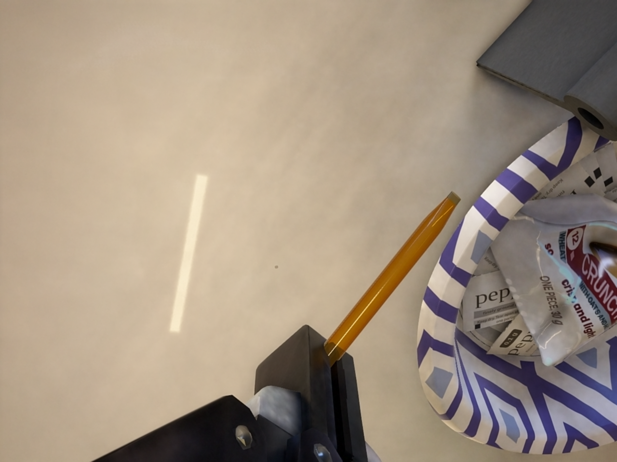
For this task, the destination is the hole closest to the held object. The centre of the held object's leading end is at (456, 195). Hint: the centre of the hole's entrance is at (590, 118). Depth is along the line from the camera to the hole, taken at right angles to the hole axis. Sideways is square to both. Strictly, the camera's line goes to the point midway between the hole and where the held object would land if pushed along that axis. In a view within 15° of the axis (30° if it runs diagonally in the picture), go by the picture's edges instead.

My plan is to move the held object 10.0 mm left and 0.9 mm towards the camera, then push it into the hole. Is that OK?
No. That move goes the wrong way. Tilt the held object's rear end 6.2° left and 11.2° away from the camera, pivoting on its leading end. Move the held object 10.0 mm right and 0.9 mm towards the camera. Then push it straight in.
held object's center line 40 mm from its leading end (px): (360, 315)
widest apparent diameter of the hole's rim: 33 px
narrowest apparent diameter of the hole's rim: 9 px
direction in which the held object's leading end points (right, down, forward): [0.62, -0.78, 0.00]
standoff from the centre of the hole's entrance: 34.6 mm
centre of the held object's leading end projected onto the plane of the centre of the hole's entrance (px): (557, 92)
